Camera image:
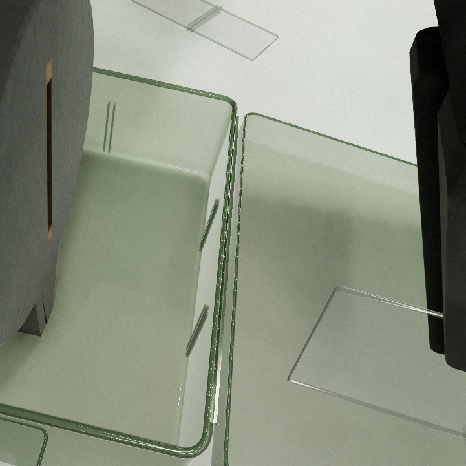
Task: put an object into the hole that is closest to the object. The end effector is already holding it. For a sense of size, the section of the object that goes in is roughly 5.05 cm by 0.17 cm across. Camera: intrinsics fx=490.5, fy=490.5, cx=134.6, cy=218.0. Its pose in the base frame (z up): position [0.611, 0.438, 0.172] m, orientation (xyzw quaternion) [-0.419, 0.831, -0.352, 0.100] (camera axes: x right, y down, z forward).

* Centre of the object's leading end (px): (307, 339)
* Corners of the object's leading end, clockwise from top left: (335, 283), (335, 288), (285, 382), (286, 377)
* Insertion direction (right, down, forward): [-0.97, -0.22, 0.03]
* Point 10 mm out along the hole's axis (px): (85, 174)
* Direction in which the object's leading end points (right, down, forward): [-0.94, -0.25, 0.22]
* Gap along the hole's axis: 8.05 cm
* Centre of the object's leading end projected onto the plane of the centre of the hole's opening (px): (32, 274)
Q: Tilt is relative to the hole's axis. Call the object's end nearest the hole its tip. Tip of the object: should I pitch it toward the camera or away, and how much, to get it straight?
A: Toward, 10.4°
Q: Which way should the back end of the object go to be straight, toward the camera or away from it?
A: Away from the camera, by 10.4°.
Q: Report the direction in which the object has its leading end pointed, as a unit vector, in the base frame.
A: [0.85, 0.52, -0.11]
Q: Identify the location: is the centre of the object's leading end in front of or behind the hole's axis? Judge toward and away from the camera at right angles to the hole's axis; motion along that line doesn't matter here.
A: Behind
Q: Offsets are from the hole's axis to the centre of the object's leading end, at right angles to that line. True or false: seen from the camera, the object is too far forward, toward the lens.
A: False
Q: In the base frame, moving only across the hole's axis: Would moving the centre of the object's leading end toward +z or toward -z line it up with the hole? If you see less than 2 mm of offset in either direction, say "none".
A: +z
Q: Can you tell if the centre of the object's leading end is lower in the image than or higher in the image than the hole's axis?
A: Lower
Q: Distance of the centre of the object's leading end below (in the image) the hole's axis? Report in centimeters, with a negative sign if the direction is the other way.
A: +3.03
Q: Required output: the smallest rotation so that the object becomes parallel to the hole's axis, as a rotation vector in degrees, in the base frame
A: [4, -5, 9]
